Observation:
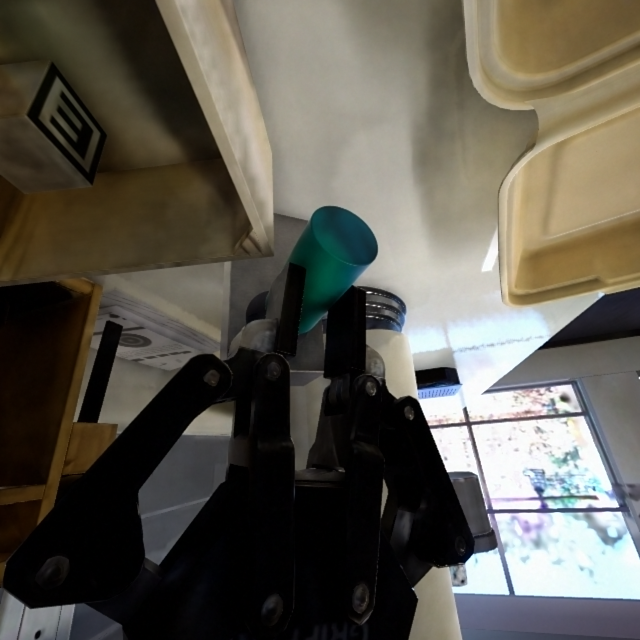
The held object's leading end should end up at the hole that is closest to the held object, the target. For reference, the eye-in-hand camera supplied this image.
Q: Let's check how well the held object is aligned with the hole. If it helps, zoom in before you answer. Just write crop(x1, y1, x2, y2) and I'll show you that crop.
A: crop(200, 190, 410, 400)
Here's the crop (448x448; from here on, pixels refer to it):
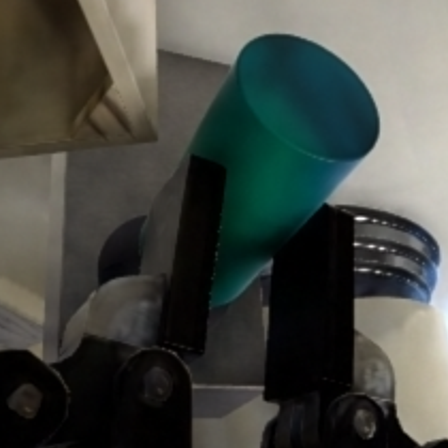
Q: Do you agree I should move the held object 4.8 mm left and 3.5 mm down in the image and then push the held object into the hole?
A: No. Swing the held object's tail end 2° left and 5° down in the image, pivoting on its leading end. Then make that move, and slide it straight in.
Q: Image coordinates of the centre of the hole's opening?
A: (167, 275)
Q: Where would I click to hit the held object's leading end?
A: (195, 254)
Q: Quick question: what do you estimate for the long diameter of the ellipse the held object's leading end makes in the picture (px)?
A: 119
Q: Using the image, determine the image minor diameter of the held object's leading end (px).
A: 94
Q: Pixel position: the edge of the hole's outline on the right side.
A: (232, 286)
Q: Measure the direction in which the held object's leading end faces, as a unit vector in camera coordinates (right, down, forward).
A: [-0.42, 0.46, 0.78]
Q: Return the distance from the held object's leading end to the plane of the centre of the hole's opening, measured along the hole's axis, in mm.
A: 7.6
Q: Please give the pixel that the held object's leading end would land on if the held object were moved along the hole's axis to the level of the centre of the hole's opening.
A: (186, 266)
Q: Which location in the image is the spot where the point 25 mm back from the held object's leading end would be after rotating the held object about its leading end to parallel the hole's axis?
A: (231, 206)
